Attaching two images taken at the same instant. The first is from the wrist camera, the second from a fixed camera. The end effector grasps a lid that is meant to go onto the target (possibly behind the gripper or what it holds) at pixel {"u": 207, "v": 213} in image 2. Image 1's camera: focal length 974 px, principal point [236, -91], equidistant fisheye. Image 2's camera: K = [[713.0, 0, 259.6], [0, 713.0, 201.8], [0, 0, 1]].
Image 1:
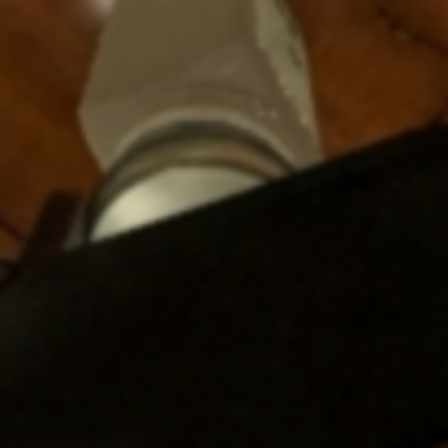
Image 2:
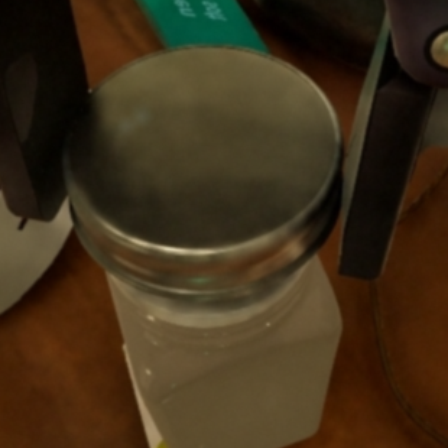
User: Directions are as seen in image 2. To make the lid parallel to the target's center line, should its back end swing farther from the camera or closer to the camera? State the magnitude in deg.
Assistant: Closer, 4 deg
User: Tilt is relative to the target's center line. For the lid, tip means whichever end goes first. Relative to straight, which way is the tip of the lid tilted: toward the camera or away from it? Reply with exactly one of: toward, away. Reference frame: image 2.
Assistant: toward
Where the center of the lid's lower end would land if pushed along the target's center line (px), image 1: [204, 208]
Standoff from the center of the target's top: 0.0103 m
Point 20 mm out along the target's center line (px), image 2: [199, 144]
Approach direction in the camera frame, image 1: [-0.02, -0.26, 0.97]
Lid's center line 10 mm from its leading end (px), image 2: [203, 142]
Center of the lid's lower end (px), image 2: [207, 182]
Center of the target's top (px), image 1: [201, 207]
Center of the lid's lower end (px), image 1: [203, 238]
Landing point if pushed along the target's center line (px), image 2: [210, 215]
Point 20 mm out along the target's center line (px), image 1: [199, 267]
